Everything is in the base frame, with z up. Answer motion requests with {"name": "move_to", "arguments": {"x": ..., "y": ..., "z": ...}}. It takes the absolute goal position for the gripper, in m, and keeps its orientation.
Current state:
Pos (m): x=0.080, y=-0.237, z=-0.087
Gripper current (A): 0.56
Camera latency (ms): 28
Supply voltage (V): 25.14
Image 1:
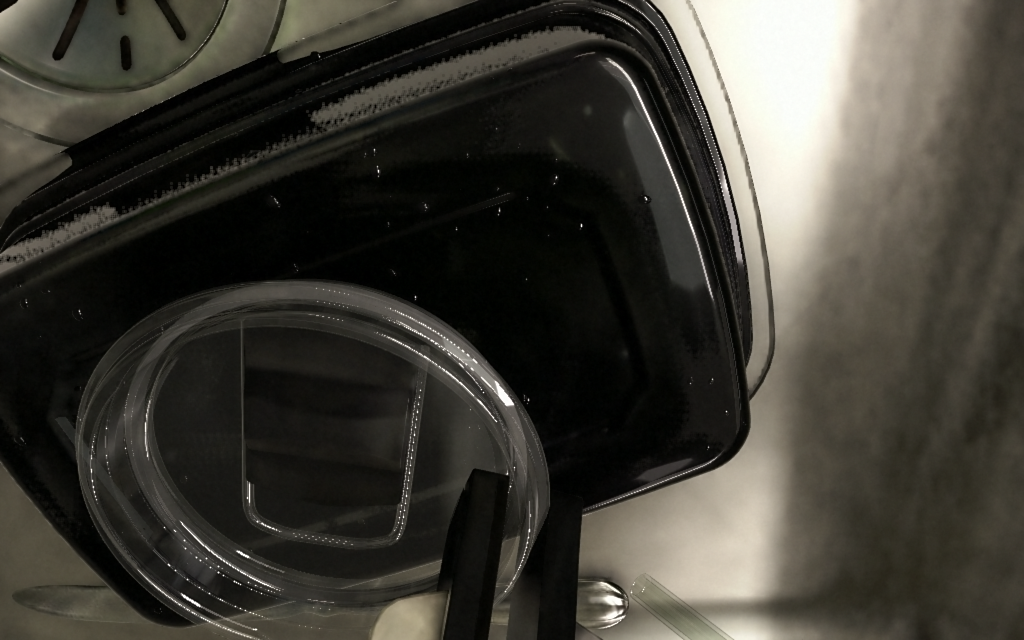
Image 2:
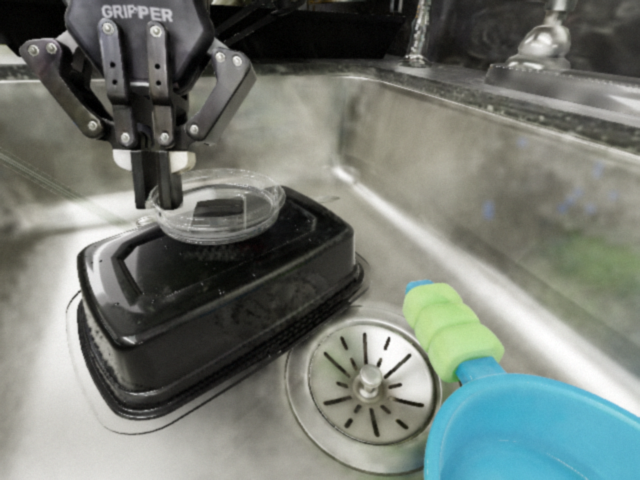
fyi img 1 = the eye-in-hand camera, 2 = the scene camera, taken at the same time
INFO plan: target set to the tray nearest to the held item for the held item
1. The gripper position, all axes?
x=0.080, y=-0.237, z=-0.087
